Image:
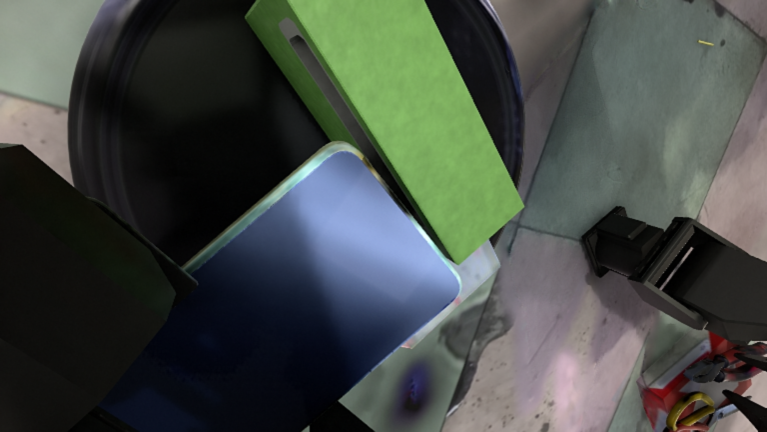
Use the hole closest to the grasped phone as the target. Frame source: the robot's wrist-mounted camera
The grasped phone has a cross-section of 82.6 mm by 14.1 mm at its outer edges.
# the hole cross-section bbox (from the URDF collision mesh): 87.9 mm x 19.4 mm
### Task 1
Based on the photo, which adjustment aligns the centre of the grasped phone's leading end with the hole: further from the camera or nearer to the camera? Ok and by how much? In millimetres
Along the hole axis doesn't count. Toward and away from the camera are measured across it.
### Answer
0.7 mm further
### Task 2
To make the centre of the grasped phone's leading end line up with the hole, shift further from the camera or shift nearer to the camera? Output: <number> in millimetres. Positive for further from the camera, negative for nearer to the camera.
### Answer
0.7
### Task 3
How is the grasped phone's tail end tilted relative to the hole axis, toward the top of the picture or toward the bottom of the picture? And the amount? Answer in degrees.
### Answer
1 degree down
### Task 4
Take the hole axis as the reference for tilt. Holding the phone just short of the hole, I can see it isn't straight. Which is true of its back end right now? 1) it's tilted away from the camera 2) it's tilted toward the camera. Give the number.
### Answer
1
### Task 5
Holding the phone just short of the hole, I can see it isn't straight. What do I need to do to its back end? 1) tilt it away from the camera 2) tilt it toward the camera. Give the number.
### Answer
2
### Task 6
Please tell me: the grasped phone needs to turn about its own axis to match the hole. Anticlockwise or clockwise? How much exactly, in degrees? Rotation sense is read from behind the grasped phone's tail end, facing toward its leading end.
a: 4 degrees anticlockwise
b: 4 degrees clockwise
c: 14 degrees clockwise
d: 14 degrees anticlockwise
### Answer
b
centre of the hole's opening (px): (362, 141)
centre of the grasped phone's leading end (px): (410, 214)
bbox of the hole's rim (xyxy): [287, 33, 427, 229]
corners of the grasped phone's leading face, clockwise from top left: (347, 138), (354, 143), (466, 282), (453, 269)
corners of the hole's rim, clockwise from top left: (287, 39), (299, 33), (427, 229), (406, 216)
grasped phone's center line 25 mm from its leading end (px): (361, 256)
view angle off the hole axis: 77 degrees
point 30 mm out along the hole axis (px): (301, 189)
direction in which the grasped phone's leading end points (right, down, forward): [0.76, -0.65, 0.01]
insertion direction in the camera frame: [0.76, -0.63, 0.16]
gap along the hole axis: 3.7 mm
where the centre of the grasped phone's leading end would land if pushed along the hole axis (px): (417, 208)
